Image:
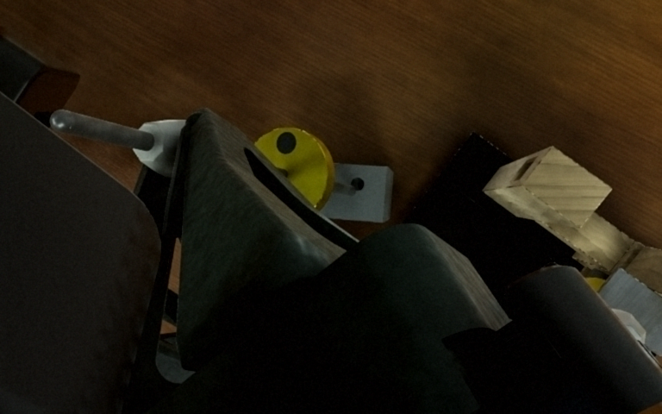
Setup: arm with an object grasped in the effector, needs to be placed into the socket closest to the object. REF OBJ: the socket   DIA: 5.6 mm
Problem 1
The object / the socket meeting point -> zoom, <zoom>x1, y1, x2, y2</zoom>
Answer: <zoom>300, 140, 400, 240</zoom>
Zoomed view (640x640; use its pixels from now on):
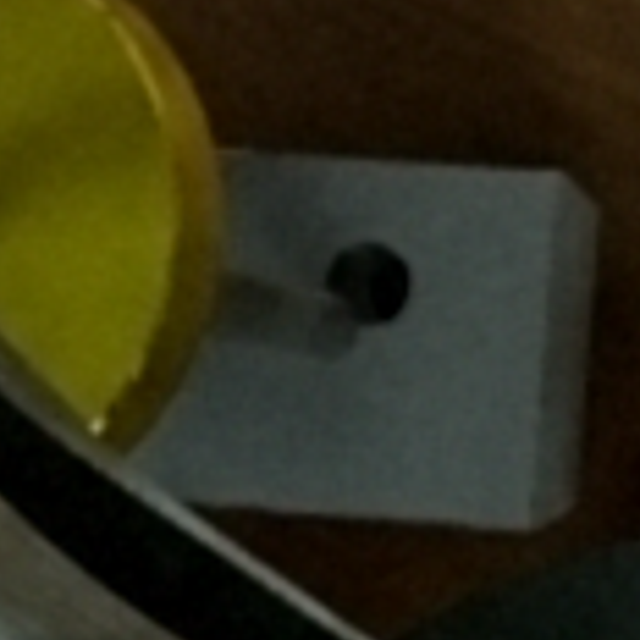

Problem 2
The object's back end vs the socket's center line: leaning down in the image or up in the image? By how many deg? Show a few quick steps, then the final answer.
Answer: Leading end at [346, 334]
50 mm back along its center line: [16, 254]
If it were straight, that would be at [230, 322]
The difference has a component of 69.4 px up in the image
At about 19.33 px/mm, that's 69.4 / 19.33 = 3.6 mm
Its back end leans asin(3.6 / 50) = 4° that way, so its leading end points down in the image
Final answer: up, 4°

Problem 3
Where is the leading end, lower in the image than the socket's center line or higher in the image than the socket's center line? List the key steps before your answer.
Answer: Leading end at [346, 334], socket at [367, 284]
Gap along the axis ≈ 1.7 mm
Pushed straight in, it lands at [349, 335]
Its miss has a component of 50.7 px down in the image
Scale that way ≈ 15.31 px/mm
Offset = 50.7 / 15.31 = 3.3 mm
Final answer: lower

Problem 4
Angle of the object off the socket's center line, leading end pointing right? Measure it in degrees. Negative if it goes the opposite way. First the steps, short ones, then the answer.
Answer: Leading end at [346, 334]
50 mm back along its center line: [16, 254]
If it were straight, that would be at [230, 322]
The difference has a component of 219.3 px left
At about 19.01 px/mm, that's 219.3 / 19.01 = 11.5 mm
Its back end leans asin(11.5 / 50) = 13° that way, so its leading end points right
Final answer: 13
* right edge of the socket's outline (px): [410, 284]
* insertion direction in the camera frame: [0.16, -0.01, 0.99]
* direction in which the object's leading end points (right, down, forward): [0.38, 0.06, 0.92]
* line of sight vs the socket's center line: 7°
